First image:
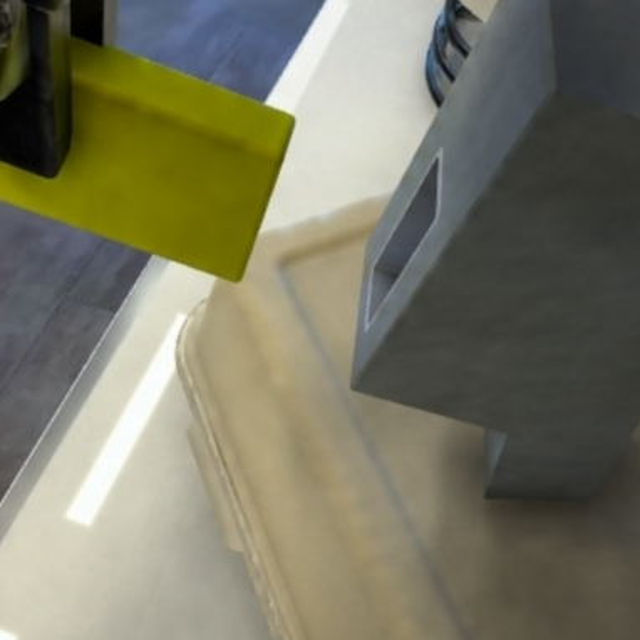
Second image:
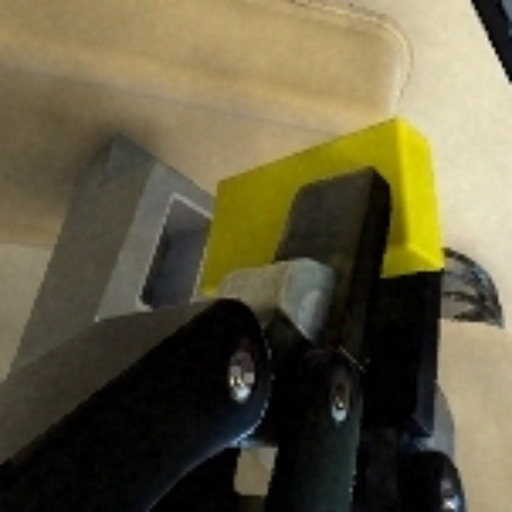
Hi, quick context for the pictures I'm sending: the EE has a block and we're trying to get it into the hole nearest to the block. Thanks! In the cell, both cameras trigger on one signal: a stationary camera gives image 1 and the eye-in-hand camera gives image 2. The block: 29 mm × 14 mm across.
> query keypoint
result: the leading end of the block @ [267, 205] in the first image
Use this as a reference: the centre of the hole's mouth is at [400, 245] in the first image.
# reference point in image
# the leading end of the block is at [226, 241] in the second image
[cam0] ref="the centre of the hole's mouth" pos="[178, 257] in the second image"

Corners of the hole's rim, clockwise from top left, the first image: [438, 153], [436, 218], [367, 327], [373, 267]
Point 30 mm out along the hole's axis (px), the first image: [248, 198]
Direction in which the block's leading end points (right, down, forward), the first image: [0.94, 0.32, 0.10]
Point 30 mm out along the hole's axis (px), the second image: [246, 233]
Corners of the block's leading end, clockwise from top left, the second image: [216, 180], [251, 198], [238, 308], [197, 292]
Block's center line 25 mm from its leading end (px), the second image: [299, 221]
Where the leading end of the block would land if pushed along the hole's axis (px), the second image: [167, 261]
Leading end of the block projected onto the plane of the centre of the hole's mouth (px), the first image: [405, 247]

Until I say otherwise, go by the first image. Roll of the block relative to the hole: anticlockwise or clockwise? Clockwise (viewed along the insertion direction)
Anticlockwise

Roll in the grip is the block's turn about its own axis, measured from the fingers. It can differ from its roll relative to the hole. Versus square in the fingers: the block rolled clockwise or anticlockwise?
Anticlockwise

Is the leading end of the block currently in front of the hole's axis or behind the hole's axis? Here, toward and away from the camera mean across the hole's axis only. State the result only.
In front

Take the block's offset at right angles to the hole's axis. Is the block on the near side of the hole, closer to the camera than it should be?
Yes

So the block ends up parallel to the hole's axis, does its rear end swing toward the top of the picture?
No

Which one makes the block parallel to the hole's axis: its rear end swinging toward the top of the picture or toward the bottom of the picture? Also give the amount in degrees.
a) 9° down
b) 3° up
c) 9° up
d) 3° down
d

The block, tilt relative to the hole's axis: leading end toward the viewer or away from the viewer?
Toward

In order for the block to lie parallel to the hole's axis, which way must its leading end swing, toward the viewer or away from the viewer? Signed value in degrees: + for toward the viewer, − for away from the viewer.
-3

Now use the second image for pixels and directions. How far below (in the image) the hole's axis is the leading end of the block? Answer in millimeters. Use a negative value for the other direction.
0.3

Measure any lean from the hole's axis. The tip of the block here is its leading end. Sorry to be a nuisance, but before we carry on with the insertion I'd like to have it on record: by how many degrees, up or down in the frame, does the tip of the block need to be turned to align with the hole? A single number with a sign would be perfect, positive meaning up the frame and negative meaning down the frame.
-3°

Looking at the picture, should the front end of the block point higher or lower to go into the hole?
lower
